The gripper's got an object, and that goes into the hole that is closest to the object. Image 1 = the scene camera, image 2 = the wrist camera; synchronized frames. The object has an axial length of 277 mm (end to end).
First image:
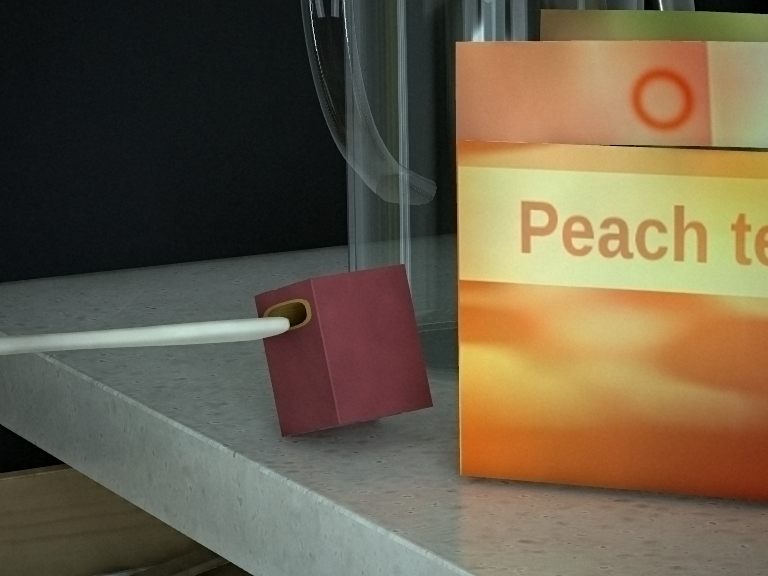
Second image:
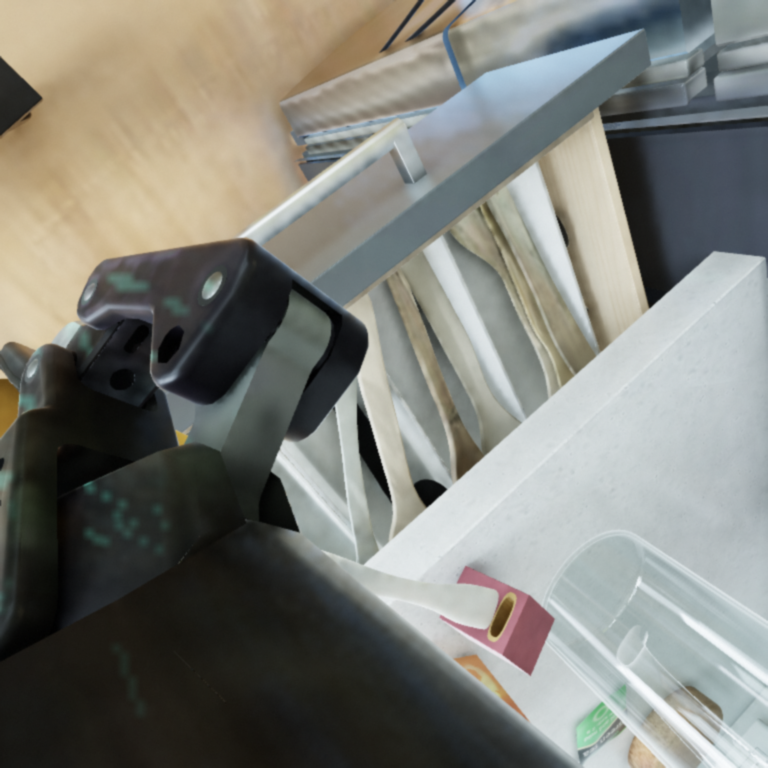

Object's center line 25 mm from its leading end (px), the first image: (216, 331)
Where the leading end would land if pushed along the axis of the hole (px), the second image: (497, 614)
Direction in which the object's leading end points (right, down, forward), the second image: [0.65, 0.39, 0.65]
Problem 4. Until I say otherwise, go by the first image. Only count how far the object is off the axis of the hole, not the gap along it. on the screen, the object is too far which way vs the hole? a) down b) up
a
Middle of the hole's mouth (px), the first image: (287, 316)
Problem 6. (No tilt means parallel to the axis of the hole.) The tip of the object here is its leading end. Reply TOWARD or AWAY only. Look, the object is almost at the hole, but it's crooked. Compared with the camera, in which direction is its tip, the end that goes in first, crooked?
AWAY
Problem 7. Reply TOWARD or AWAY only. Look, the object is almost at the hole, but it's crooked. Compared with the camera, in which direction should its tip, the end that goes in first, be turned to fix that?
TOWARD
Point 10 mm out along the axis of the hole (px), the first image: (261, 320)
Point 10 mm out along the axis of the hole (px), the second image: (494, 610)
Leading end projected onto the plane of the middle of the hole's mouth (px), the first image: (289, 325)
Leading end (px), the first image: (270, 328)
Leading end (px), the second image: (491, 609)
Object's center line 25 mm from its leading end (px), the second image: (468, 604)
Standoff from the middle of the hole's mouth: 7.4 mm
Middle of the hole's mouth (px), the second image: (502, 616)
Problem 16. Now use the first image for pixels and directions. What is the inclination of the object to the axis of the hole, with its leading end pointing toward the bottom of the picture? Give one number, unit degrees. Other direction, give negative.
4
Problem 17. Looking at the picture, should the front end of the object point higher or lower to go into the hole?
higher
